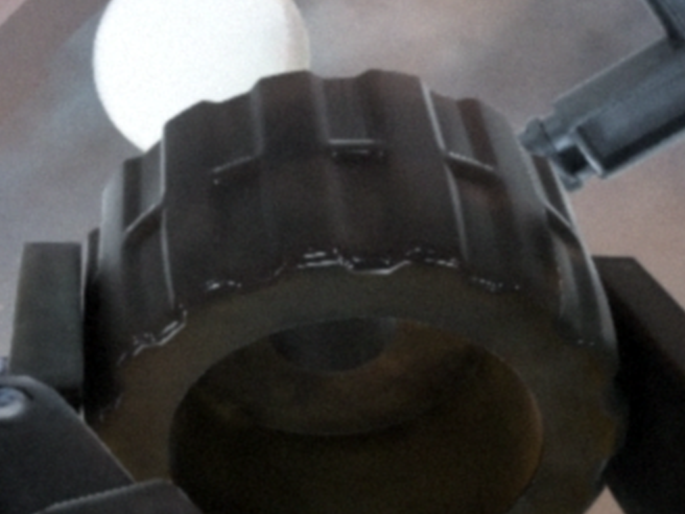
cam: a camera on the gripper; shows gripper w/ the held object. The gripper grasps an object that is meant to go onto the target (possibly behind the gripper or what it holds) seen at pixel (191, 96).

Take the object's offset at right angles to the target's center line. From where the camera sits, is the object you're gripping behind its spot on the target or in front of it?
Behind

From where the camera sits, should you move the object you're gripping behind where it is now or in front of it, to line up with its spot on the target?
In front

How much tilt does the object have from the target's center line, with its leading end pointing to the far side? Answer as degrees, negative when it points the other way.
-13

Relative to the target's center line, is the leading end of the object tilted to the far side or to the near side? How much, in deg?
near side, 13°

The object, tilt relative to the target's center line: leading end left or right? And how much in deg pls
left, 7°

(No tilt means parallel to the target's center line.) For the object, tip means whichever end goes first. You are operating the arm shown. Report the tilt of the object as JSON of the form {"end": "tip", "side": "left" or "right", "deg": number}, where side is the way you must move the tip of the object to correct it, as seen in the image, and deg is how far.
{"end": "tip", "side": "right", "deg": 7}

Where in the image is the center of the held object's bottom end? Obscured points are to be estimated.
(322,263)

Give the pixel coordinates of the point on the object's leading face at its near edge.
(360,62)

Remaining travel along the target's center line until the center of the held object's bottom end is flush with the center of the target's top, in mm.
39.8 mm

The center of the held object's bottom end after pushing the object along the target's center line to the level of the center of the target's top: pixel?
(320,145)

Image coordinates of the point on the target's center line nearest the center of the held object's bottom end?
(166,202)
